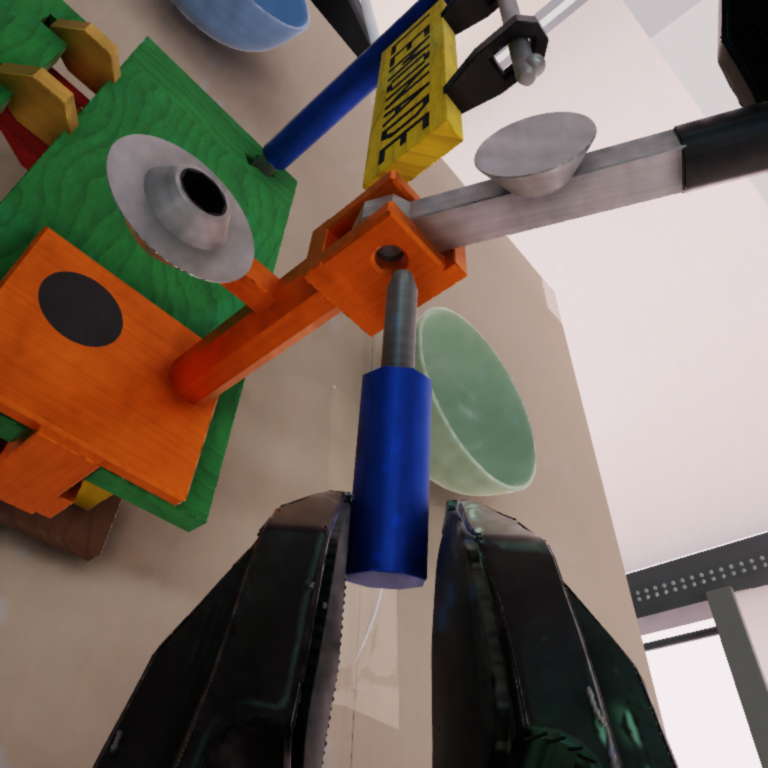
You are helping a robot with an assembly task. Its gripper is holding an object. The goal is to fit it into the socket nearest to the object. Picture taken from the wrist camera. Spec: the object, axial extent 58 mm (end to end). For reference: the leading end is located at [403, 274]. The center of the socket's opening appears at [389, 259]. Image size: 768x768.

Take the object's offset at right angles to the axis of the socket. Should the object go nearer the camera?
No
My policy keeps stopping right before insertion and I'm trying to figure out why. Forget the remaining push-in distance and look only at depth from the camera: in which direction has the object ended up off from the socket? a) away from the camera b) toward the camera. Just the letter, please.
b
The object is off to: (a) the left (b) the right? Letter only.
b
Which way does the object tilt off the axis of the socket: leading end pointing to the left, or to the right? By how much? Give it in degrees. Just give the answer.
0°
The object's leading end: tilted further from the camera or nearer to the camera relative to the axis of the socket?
nearer
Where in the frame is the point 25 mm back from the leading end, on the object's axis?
[396, 386]
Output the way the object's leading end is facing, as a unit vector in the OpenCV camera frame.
[0.06, -0.87, 0.48]
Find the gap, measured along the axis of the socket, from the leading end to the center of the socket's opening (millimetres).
11.9
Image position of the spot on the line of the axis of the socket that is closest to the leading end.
[386, 295]
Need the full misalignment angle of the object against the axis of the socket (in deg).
14
